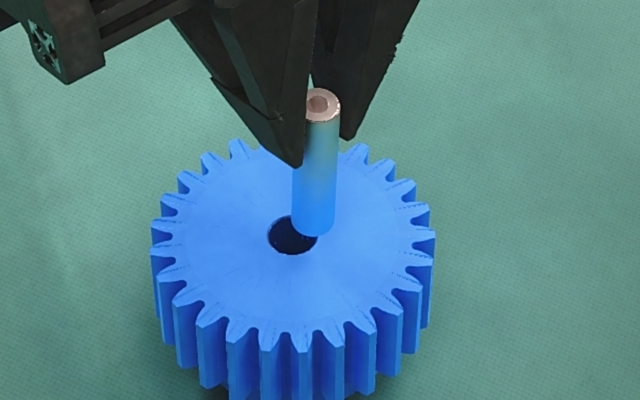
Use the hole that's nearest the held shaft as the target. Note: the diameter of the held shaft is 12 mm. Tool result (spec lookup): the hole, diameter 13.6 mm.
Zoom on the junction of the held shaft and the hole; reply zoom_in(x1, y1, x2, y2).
zoom_in(170, 100, 430, 360)
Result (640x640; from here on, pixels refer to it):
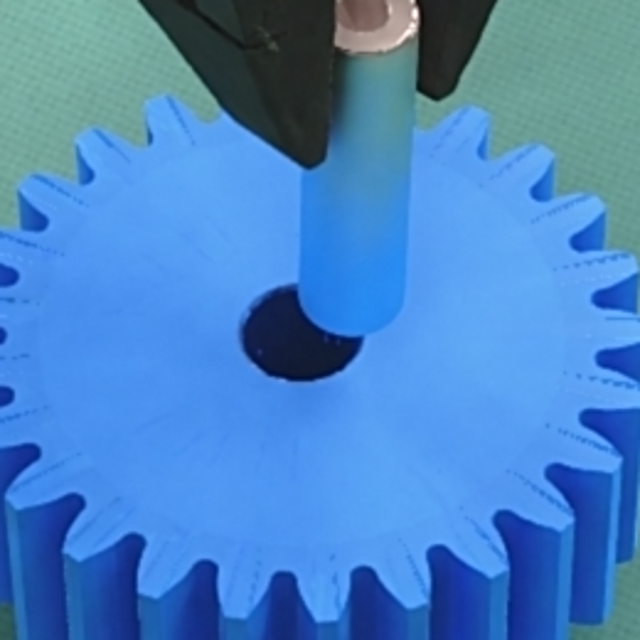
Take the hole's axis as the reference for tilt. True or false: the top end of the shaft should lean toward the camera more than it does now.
False
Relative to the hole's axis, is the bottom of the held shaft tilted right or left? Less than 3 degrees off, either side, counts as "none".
none
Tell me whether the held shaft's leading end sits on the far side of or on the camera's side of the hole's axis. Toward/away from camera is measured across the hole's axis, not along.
Camera's side
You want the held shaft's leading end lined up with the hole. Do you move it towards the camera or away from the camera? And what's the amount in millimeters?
Away, 3.5 mm
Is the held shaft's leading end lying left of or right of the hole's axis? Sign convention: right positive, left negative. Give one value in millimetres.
5.7
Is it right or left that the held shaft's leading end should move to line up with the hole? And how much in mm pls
Left, 5.7 mm
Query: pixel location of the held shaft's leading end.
[351, 295]
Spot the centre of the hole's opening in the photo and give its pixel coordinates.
[301, 332]
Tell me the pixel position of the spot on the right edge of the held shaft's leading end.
[404, 296]
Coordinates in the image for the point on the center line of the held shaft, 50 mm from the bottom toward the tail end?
[362, 11]
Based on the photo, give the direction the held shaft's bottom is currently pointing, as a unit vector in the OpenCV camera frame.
[-0.03, 0.60, 0.80]
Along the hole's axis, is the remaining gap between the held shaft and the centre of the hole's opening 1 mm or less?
No
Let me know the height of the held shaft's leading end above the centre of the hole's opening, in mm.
10.9 mm
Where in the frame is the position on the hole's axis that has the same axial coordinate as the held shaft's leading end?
[300, 272]
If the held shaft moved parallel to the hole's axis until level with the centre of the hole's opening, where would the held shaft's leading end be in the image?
[351, 356]
